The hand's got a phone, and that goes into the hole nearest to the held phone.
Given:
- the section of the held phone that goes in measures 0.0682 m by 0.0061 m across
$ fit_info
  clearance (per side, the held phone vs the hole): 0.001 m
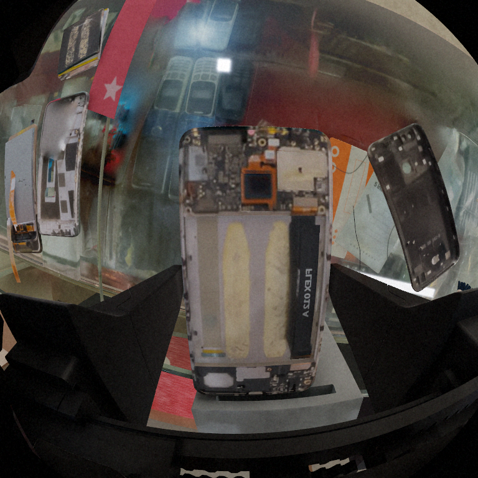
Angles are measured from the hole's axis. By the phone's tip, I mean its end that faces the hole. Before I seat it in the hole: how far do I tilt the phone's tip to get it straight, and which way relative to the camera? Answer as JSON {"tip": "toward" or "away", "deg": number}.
{"tip": "away", "deg": 2}

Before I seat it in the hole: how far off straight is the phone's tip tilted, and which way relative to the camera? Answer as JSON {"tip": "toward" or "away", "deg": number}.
{"tip": "toward", "deg": 2}

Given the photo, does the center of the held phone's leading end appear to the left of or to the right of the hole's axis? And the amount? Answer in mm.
12.7 mm left

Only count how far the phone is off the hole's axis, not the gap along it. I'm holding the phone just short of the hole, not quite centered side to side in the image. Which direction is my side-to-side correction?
Rightward.

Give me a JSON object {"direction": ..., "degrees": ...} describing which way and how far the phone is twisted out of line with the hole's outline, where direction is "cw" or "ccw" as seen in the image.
{"direction": "ccw", "degrees": 4}

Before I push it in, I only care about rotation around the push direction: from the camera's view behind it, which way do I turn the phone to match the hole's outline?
Clockwise

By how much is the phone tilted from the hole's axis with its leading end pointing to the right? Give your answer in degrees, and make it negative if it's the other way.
-4

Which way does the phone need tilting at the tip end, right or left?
Right

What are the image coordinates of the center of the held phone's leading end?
(254, 392)

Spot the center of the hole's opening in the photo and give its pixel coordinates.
(276, 395)

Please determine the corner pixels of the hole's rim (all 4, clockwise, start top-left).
(217, 391), (333, 383), (336, 392), (215, 400)

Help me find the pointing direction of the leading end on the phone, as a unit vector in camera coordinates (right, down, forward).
[0.01, 0.99, 0.13]

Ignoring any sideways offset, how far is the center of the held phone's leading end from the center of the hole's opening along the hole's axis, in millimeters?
3.2 mm

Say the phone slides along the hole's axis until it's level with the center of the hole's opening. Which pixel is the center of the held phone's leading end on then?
(254, 395)

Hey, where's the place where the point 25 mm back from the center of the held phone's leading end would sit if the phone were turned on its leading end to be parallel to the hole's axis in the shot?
(251, 360)

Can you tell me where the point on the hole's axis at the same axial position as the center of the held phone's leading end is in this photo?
(276, 391)

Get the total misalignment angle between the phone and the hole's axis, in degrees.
4
